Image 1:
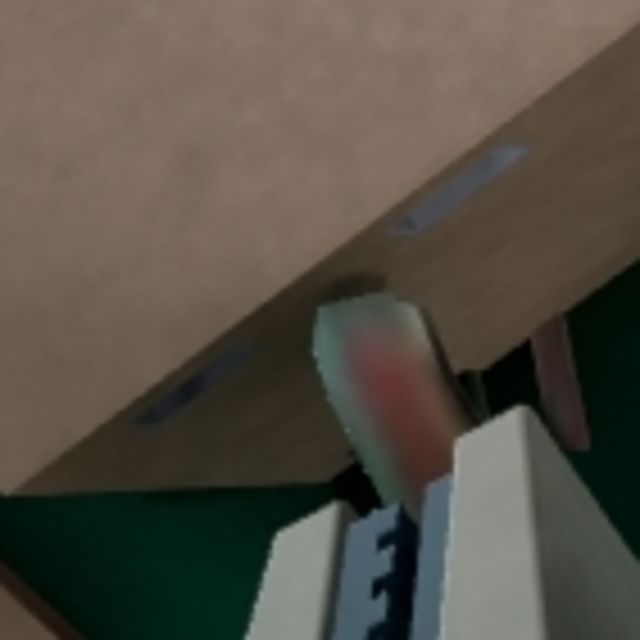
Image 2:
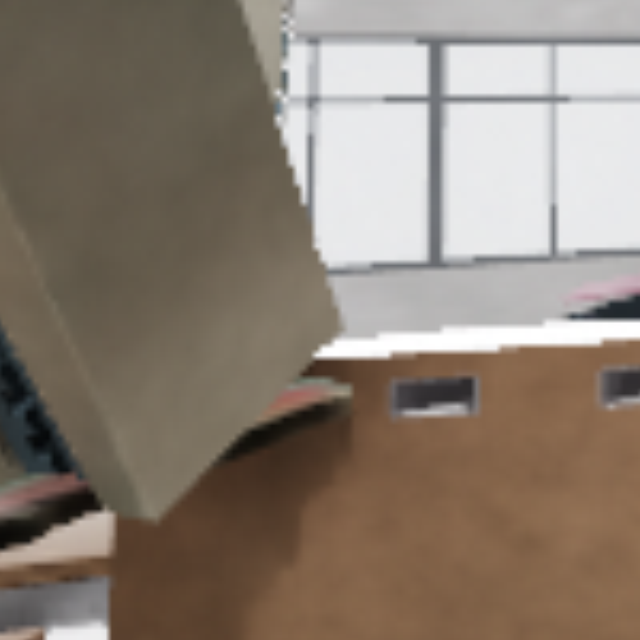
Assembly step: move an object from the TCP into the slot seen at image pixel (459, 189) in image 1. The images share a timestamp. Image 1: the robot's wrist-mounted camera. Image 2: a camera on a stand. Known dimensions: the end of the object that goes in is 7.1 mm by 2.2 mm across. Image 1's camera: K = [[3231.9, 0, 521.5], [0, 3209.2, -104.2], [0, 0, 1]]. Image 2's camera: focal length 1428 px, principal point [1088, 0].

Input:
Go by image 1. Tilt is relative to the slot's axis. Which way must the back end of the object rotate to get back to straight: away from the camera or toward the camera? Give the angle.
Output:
Toward the camera, 8°
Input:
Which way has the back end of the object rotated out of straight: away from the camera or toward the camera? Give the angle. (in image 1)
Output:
Away from the camera, 8°
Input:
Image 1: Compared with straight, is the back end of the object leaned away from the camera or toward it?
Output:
Away from the camera
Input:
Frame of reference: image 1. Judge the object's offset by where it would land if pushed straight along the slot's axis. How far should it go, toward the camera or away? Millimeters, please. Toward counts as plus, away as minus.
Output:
+2.8 mm
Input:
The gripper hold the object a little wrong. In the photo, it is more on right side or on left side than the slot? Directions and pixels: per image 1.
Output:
Left side
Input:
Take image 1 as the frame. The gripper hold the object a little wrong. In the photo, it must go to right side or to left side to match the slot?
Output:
Right side
